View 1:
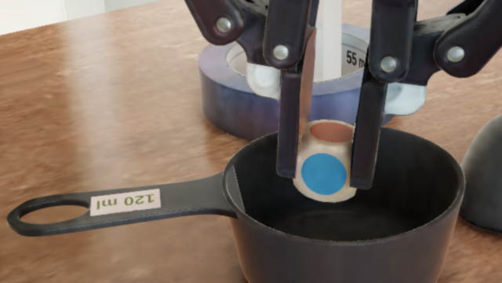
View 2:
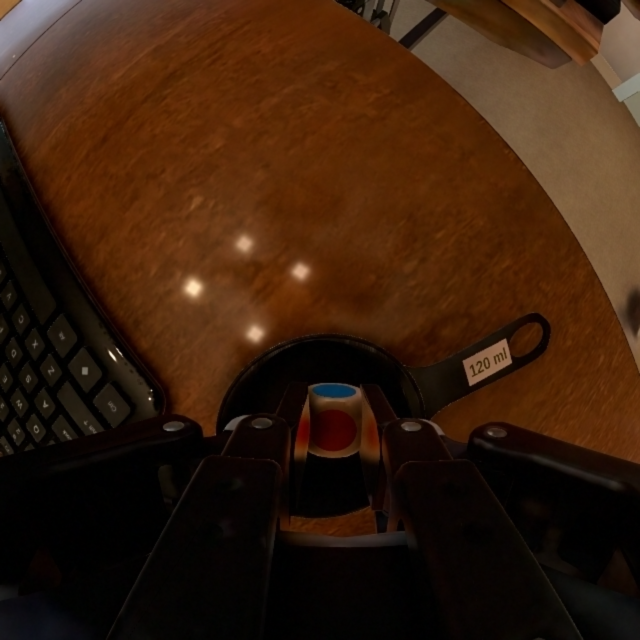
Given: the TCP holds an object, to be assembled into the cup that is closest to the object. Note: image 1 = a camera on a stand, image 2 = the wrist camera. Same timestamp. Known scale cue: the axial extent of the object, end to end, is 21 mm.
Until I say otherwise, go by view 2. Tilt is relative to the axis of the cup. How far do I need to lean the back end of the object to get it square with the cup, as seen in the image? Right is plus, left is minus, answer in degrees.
6°

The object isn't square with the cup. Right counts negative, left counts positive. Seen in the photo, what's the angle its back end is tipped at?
6°

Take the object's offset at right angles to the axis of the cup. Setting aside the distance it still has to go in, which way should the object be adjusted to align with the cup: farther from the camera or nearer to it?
Farther

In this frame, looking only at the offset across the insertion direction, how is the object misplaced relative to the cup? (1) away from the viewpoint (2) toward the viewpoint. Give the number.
2

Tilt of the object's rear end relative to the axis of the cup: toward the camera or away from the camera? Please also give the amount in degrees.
Away, 1°

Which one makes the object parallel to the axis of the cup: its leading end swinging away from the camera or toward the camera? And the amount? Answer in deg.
Away, 1°

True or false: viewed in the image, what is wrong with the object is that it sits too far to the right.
True

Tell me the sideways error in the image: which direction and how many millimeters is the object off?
Right, 7 mm
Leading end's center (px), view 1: [325, 187]
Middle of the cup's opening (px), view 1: [342, 176]
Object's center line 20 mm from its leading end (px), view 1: [332, 135]
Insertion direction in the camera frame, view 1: [0.04, 0.88, 0.47]
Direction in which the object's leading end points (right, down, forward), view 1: [-0.06, 0.89, 0.45]
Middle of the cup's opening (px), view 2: [321, 437]
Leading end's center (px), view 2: [332, 408]
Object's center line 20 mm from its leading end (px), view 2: [332, 429]
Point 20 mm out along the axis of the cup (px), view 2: [325, 460]
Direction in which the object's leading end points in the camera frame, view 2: [0.04, -0.09, 1.00]
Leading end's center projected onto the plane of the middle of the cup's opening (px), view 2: [332, 405]
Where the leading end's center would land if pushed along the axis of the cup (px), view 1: [325, 194]
